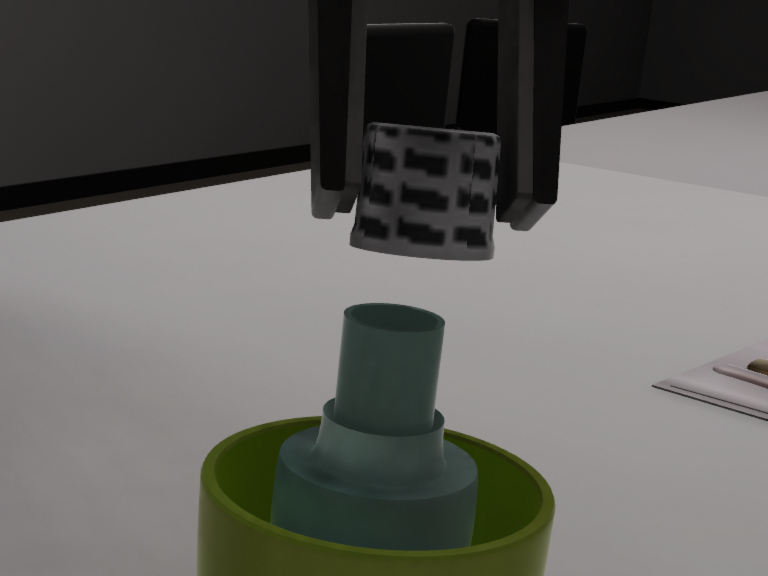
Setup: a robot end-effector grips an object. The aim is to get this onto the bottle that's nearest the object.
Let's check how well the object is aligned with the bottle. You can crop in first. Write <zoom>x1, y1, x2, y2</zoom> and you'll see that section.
<zoom>240, 70, 590, 420</zoom>
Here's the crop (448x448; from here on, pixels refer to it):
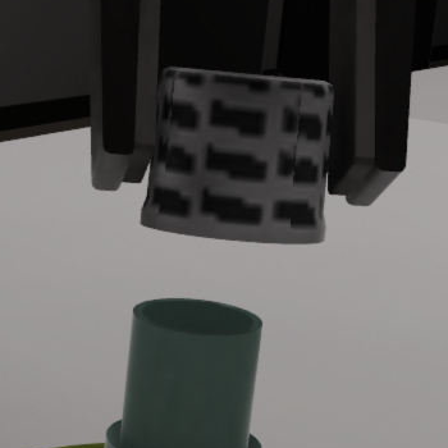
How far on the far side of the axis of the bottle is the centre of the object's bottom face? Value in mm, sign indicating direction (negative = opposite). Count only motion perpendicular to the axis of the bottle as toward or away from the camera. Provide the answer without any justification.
-6
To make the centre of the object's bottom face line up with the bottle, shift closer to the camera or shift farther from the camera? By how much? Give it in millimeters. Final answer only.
Farther, 6 mm
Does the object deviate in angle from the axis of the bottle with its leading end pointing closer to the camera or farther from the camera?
Closer
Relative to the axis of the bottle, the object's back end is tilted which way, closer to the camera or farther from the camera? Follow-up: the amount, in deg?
Farther, 7°
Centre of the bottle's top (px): (197, 315)
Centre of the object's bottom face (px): (232, 231)
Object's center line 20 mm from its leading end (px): (245, 95)
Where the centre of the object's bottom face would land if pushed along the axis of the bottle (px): (221, 328)
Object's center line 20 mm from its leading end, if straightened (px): (246, 97)
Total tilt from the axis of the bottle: 7°
